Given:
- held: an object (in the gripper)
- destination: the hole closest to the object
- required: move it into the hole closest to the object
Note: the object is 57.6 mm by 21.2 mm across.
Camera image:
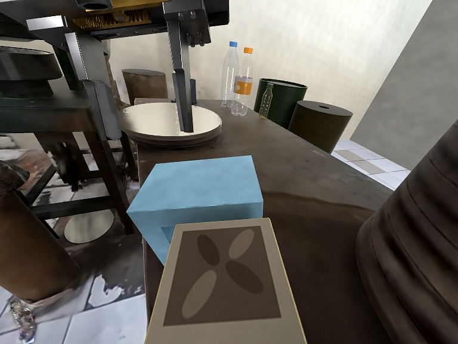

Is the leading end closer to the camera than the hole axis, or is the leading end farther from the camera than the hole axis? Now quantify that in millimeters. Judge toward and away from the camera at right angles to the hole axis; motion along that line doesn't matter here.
closer, 24.0 mm
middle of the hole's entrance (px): (203, 233)
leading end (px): (223, 230)
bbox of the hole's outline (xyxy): [160, 220, 242, 244]
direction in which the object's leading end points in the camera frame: [-0.04, -0.59, 0.81]
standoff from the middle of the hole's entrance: 13.0 mm
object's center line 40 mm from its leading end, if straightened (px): (223, 310)
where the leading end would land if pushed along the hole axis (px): (223, 214)
